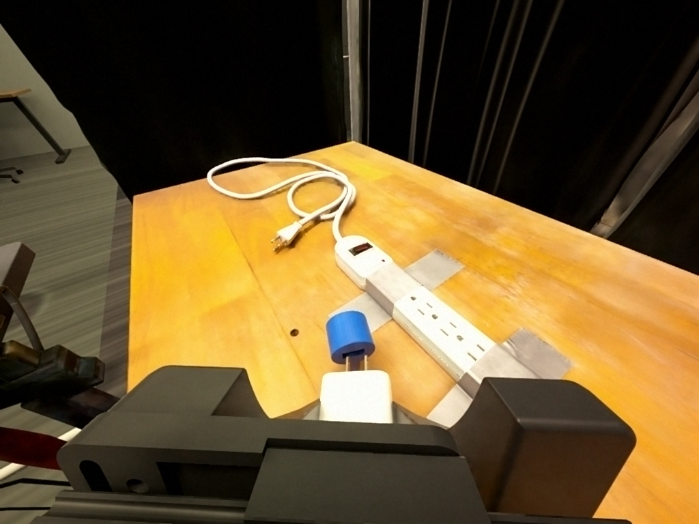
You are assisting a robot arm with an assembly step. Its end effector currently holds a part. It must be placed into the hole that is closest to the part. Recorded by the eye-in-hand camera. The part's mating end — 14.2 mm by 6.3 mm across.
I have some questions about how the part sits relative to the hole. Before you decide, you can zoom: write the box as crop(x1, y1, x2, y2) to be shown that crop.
crop(310, 330, 410, 430)
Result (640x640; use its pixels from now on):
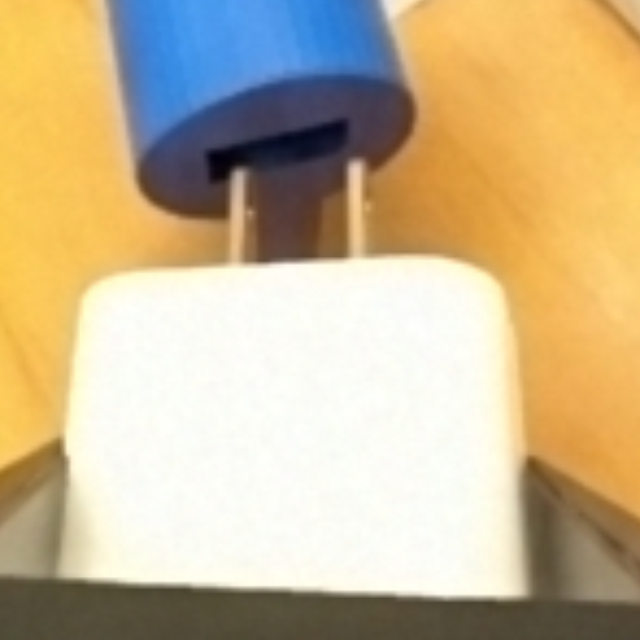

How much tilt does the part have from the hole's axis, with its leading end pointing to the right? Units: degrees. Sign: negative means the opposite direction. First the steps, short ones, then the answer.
Leading end at (302, 168)
30 mm back along its center line: (297, 481)
If it were straight, that would be at (380, 476)
The difference has a component of 81.4 px to the left
At about 10.72 px/mm, that's 81.4 / 10.72 = 7.6 mm
Its rear end leans asin(7.6 / 30) = 15° that way, so its leading end points to the right
=> 15

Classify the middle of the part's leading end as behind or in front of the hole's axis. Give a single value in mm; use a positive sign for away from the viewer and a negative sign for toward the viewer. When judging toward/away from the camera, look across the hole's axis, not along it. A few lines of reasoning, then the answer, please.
Leading end at (302, 168), hole at (278, 151)
Gap along the axis ≈ 2.3 mm
Pushed straight in, it lands at (297, 148)
Its miss has a component of 2.8 px away from the viewer
Scale that way ≈ 4.07 px/mm
Offset = 2.8 / 4.07 = 0.7 mm
=> 0.7

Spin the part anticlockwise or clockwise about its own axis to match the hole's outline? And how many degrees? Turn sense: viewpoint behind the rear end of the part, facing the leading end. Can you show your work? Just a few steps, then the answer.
Across its leading end, its midline runs from (239, 173) to (367, 164)
Matched to the hole, that would run from (237, 167) to (368, 170)
So it's rolled about 11° anticlockwise
=> Clockwise, 11 degrees

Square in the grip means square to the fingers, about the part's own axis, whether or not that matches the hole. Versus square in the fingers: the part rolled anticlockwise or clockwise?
Anticlockwise

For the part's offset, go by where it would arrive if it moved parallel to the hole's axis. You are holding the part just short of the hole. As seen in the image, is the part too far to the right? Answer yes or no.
Yes

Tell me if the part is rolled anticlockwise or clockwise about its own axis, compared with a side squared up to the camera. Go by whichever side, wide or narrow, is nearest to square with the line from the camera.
Anticlockwise
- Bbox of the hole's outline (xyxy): [205, 117, 349, 184]
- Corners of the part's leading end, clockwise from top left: (232, 159), (362, 150), (371, 177), (245, 186)
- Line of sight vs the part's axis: 64 degrees
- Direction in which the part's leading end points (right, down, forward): [0.04, -0.66, 0.75]
